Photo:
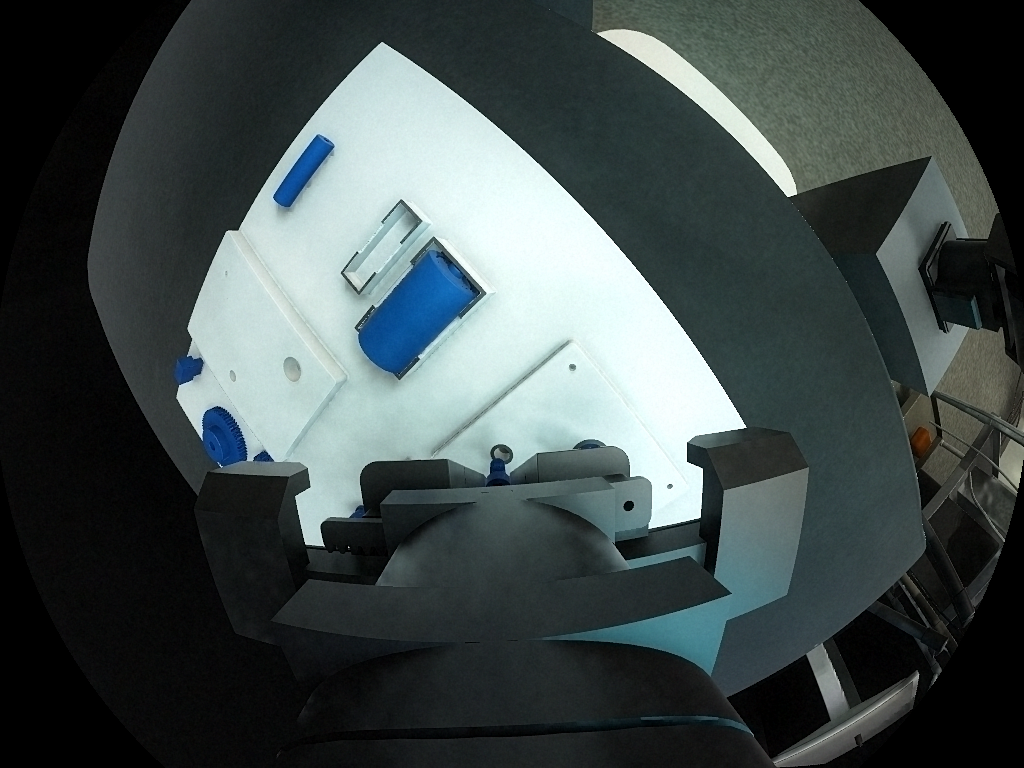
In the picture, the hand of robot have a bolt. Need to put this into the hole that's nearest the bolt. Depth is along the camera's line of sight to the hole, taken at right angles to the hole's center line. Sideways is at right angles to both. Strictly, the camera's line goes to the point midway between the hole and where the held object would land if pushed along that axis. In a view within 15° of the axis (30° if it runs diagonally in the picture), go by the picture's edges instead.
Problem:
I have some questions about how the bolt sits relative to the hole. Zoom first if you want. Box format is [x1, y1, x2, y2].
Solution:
[440, 410, 540, 510]
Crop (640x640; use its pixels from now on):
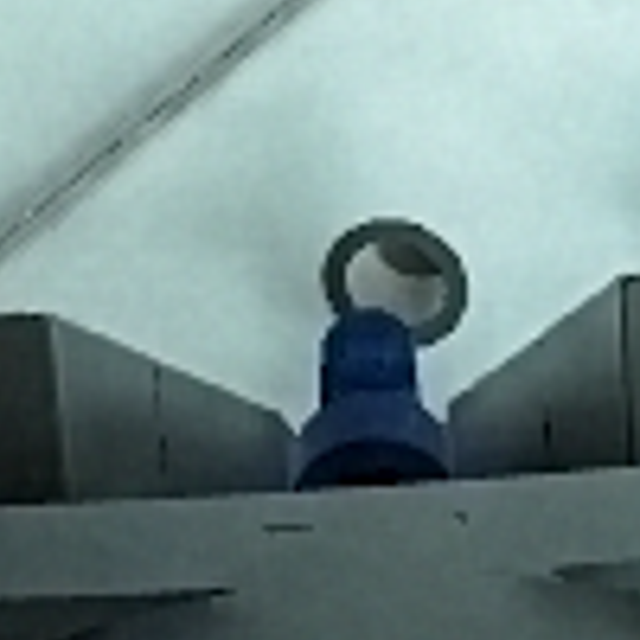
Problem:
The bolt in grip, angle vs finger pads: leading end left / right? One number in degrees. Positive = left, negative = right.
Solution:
0
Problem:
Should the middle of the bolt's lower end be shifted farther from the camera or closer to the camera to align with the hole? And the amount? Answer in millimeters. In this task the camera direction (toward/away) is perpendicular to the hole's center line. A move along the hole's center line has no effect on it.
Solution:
3 mm closer
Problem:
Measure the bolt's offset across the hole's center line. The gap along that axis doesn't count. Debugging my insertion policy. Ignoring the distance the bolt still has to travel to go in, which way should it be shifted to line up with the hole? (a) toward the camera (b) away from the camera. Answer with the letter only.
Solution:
a
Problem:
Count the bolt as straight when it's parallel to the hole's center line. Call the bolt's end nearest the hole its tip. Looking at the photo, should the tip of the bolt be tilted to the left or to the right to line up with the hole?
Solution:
To the right.
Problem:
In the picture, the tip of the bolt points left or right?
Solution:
left
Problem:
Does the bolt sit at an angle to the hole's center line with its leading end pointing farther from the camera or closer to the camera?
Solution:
Farther
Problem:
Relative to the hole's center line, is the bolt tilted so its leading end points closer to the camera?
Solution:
No
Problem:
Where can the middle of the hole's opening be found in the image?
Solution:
[394, 285]
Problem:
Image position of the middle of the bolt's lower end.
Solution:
[368, 351]
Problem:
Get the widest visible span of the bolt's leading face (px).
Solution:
95
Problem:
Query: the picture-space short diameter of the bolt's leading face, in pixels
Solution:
85
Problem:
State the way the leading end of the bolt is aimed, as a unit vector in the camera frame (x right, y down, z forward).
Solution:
[-0.05, -0.21, 0.98]
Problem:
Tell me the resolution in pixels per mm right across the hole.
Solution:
11.5
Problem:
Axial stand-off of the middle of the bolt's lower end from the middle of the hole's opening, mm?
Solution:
7 mm
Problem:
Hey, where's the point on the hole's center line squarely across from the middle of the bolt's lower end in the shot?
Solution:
[377, 325]
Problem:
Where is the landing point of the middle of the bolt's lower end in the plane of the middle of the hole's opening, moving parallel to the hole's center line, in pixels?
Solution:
[385, 311]
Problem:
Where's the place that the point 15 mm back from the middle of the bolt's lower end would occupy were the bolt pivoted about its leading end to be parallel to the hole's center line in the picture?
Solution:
[329, 443]
